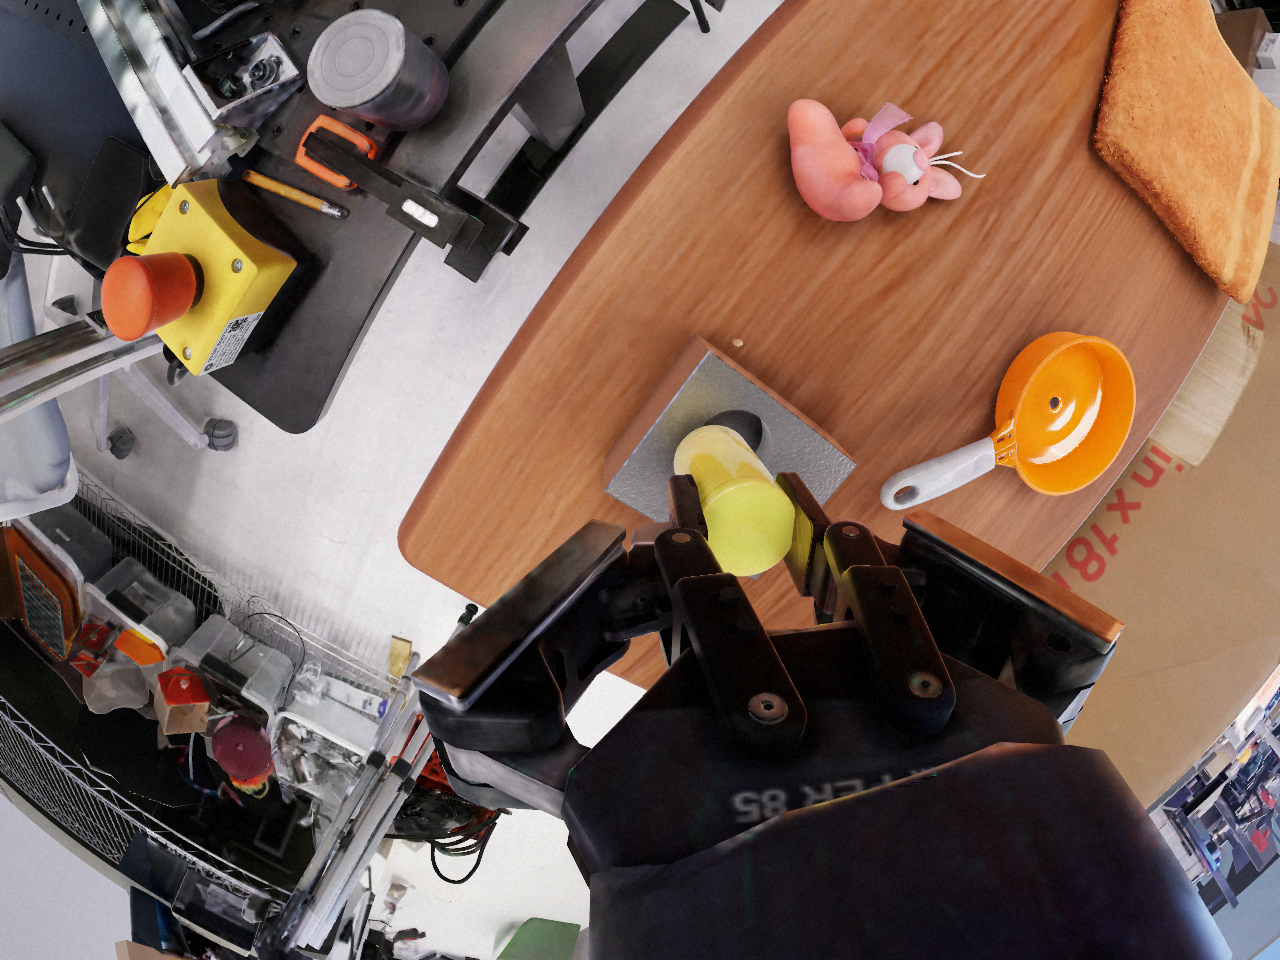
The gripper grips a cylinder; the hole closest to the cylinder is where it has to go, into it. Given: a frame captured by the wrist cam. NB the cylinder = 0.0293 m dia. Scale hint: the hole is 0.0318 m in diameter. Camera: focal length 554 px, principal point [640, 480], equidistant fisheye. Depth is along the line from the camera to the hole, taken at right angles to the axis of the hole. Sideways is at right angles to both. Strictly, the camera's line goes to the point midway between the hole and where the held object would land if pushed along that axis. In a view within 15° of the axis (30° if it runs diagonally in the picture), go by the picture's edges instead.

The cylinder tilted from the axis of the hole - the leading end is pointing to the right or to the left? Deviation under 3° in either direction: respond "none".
none
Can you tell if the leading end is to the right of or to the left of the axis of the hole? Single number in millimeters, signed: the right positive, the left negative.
-9.5
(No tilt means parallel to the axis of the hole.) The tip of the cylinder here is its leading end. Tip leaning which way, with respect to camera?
Away from the camera.
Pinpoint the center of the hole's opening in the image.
[733, 448]
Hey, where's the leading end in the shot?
[712, 462]
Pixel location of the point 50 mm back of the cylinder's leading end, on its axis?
[740, 517]
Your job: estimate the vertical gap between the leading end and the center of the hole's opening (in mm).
7.6 mm
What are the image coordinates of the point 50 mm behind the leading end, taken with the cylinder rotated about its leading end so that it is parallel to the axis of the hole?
[739, 529]
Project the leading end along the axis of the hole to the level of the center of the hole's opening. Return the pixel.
[709, 454]
